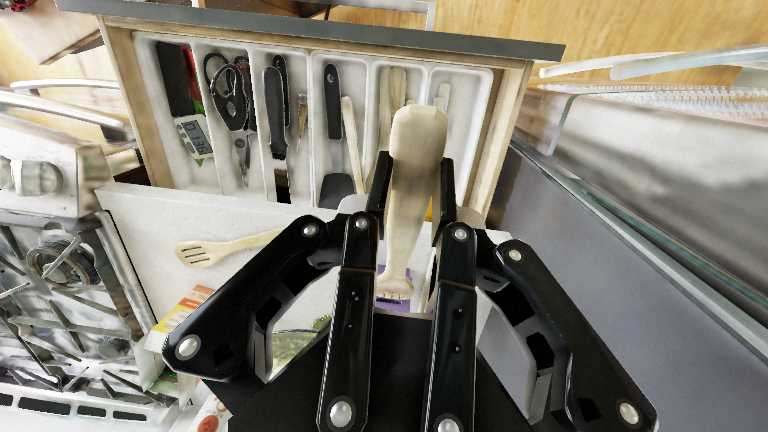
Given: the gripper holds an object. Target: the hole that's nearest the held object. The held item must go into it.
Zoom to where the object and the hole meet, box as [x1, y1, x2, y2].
[330, 240, 430, 340]
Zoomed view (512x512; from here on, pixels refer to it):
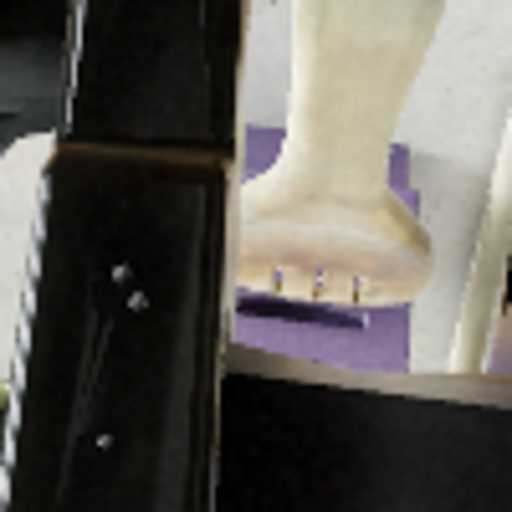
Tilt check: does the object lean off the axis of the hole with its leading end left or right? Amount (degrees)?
1 deg right
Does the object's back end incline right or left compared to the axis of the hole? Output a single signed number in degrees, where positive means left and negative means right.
1
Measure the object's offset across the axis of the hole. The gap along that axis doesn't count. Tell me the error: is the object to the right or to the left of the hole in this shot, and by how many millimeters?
To the right, 9.2 millimeters
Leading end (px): (316, 295)
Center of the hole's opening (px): (280, 304)
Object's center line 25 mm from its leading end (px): (320, 272)
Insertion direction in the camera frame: [-0.03, 0.50, 0.87]
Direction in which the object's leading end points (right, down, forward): [-0.02, 0.49, 0.87]
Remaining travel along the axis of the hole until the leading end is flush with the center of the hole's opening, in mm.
Unclear from nearly end-on: about 0 to 18 mm. A side view would settle it.
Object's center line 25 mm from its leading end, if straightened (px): (321, 271)
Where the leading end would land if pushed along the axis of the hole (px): (315, 302)
